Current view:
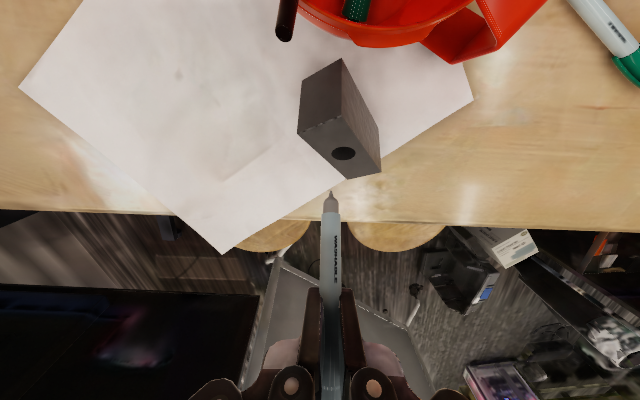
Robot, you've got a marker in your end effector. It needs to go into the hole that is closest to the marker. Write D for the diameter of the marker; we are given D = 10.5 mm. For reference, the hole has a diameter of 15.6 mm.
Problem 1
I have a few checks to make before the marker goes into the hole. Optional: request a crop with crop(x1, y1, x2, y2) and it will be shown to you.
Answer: crop(240, 110, 400, 270)
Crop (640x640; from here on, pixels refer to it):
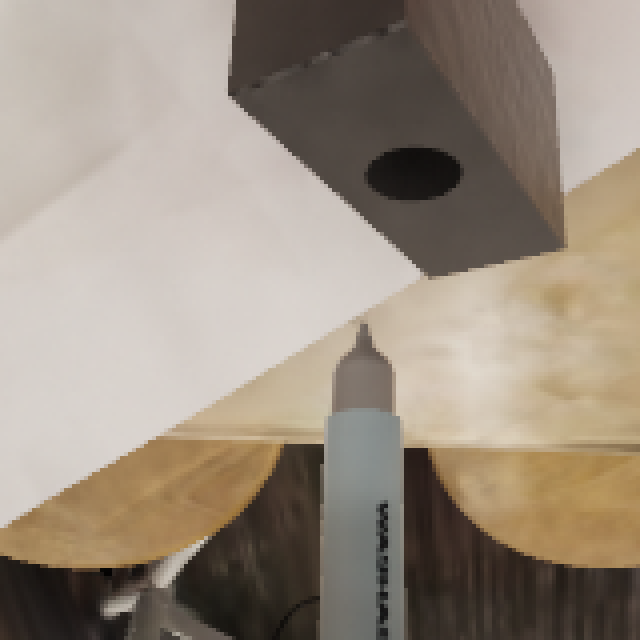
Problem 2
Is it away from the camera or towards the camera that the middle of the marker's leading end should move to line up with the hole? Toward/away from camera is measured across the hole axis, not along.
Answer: away
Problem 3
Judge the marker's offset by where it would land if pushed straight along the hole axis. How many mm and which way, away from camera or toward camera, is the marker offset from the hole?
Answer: 6.7 mm toward the camera.
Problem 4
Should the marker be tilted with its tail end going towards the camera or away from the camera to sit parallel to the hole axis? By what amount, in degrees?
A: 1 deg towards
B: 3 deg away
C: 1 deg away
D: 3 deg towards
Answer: B
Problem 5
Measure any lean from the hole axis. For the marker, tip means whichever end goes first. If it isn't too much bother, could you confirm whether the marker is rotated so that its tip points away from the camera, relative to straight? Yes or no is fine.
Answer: Yes
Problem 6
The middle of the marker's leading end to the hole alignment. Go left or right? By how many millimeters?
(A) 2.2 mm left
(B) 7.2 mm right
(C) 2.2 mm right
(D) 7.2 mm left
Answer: B
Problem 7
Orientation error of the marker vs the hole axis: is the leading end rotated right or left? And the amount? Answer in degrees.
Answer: left, 1 deg
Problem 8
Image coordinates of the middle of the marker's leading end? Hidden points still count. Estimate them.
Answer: (364, 323)
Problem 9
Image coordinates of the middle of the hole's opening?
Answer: (413, 175)
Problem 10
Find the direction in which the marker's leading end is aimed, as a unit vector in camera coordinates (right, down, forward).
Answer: [0.03, -0.92, 0.39]
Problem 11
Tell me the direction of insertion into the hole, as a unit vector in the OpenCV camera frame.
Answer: [0.04, -0.94, 0.34]
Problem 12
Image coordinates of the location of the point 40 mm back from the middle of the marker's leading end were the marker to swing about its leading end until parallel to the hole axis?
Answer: (357, 617)
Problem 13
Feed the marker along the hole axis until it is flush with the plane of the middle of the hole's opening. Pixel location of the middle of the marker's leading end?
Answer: (367, 151)
